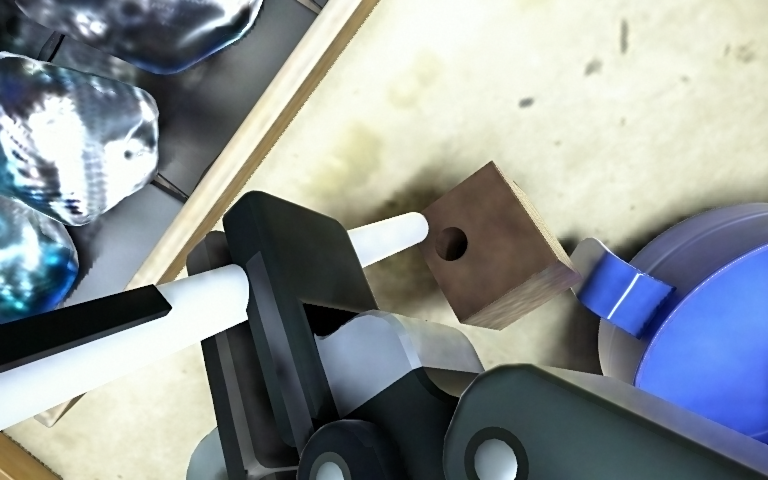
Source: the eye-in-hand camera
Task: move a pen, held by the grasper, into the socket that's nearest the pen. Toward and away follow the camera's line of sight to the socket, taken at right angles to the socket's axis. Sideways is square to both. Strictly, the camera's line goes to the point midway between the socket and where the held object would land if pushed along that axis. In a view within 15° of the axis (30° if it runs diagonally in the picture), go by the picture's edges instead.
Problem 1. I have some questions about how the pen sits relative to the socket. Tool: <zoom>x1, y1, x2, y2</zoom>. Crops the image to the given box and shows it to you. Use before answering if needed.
<zoom>330, 160, 480, 310</zoom>
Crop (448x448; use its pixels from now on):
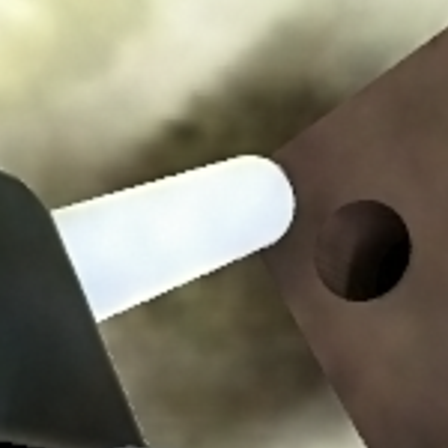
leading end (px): [255, 200]
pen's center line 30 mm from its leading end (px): [116, 251]
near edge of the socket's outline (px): [405, 272]
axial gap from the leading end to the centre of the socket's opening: 3.8 mm
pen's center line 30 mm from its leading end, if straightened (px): [79, 113]
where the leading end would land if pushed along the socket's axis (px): [273, 209]

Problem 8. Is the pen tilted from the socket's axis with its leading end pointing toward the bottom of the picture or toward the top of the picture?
up

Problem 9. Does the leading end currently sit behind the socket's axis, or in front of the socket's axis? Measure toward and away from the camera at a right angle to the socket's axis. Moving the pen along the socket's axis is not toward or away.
behind

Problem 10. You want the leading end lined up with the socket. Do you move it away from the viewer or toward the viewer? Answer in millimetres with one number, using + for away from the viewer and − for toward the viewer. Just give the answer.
-9.6

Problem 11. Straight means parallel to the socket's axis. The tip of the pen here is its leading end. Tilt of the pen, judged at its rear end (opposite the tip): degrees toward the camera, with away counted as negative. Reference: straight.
14.0°
